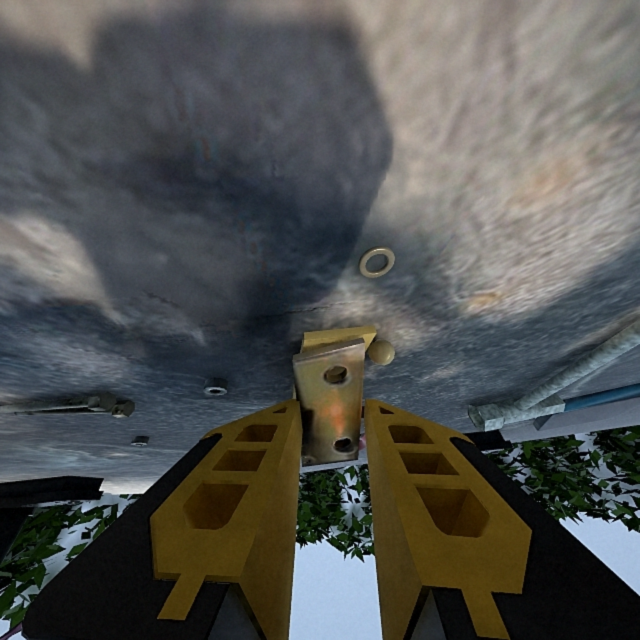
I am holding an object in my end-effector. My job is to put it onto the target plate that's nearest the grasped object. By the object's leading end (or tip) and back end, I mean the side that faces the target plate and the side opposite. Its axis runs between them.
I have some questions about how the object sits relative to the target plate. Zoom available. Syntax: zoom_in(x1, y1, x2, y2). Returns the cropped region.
zoom_in(250, 300, 480, 530)
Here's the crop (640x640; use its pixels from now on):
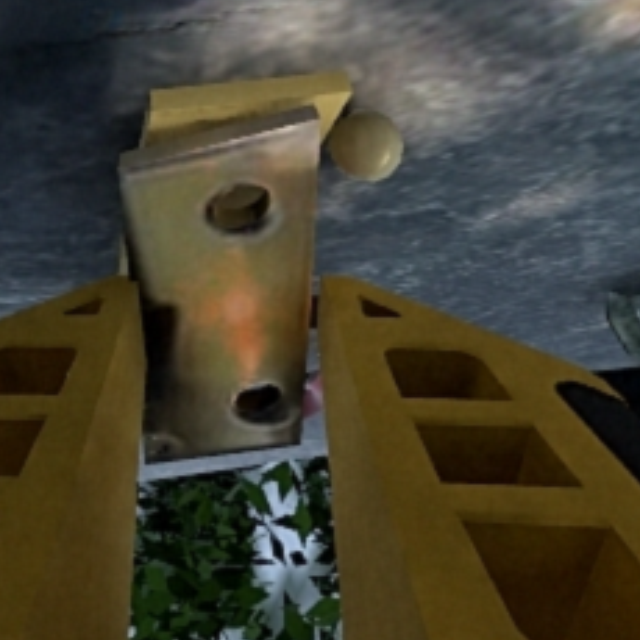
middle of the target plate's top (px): [207, 210]
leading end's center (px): [218, 301]
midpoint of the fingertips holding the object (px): [231, 294]
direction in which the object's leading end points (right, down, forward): [-0.02, -0.42, 0.91]
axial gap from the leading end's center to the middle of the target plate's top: 15.3 mm
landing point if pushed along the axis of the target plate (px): [206, 209]
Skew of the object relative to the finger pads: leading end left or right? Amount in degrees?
Hard to tell from this view: probably between 18 deg left and 10 deg right. A closer look or another angle would help.
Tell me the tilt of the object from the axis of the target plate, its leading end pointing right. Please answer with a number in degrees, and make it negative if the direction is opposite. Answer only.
2
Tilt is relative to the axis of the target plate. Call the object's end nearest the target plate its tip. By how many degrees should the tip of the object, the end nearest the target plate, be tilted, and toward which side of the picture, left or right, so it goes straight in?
2° to the left
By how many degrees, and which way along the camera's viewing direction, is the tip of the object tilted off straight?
26° away from the camera
